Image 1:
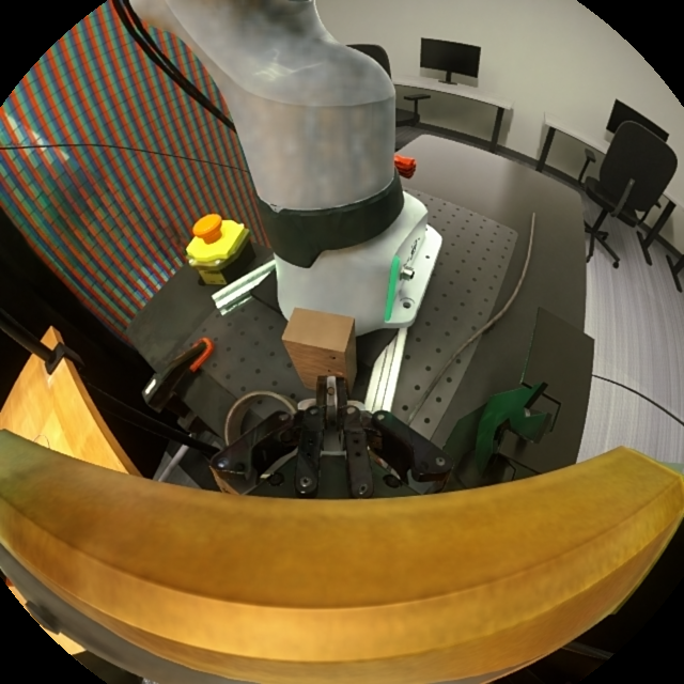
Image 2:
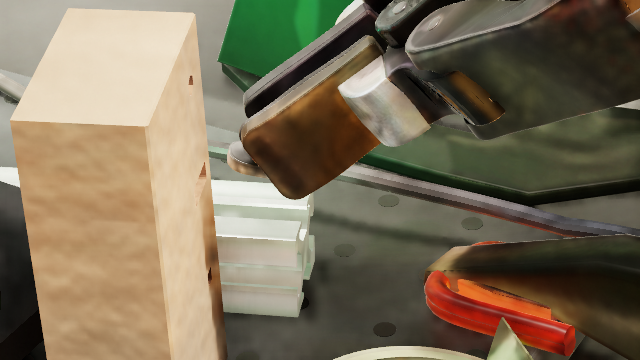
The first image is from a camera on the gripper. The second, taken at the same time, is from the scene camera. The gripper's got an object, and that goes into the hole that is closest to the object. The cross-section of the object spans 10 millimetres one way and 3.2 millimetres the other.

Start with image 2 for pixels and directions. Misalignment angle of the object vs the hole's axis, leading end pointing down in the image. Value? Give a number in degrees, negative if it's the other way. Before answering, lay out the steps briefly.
Leading end at (227, 154)
10 mm back along its center line: (270, 162)
If it were straight, that would be at (270, 156)
The difference has a component of 6.1 px down in the image
At about 4.39 px/mm, that's 6.1 / 4.39 = 1.4 mm
Its tail end leans asin(1.4 / 10) = 8° that way, so its leading end points up in the image
Answer: -8

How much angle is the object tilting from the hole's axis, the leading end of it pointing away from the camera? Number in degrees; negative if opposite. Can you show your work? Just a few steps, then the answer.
If it were straight, the object would be seen about 78° from end-on
It's seen about 97° from end-on
Its tail end leans 97 - 78 = 19° away from the camera, so its leading end points toward the camera
Answer: -19

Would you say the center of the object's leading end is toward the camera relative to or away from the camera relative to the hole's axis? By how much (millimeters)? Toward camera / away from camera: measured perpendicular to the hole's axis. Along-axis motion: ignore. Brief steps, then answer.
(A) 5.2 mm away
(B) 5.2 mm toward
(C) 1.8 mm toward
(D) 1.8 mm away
Image 2: leading end at (227, 154), hole at (200, 184)
Image 1: leading end at (331, 376), hole at (335, 372)
Let g be the gap along the axis, d the offset away from image 2's camera, and s the offset downward in image 2
s ≈ -7.1 mm
In image 2 it looks 5.9 mm out along the axis: 0.98 g + 0.22 d = 5.9
In image 1 it looks -2.0 mm across the axis (right is positive): 0.92 d - 0.39 s = -2.0
Solving: g = 7.2 mm, d = -5.2 mm
Answer: B

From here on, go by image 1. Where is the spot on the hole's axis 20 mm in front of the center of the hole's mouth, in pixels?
(328, 394)

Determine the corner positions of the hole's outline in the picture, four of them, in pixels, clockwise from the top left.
(328, 369), (342, 372), (342, 375), (328, 372)

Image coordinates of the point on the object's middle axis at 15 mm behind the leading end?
(330, 395)

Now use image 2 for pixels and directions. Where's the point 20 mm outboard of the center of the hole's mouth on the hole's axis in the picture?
(285, 188)

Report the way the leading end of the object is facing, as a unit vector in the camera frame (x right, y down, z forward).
[-0.97, -0.18, -0.17]

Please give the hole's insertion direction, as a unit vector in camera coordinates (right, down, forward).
[-0.99, -0.05, 0.16]

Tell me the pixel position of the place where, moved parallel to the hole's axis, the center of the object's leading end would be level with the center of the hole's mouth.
(197, 152)

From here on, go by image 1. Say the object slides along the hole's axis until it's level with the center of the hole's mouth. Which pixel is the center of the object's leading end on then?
(334, 367)

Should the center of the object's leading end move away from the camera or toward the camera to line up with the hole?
away

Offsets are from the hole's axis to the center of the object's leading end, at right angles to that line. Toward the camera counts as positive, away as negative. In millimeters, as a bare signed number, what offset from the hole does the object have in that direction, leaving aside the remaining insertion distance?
8.6
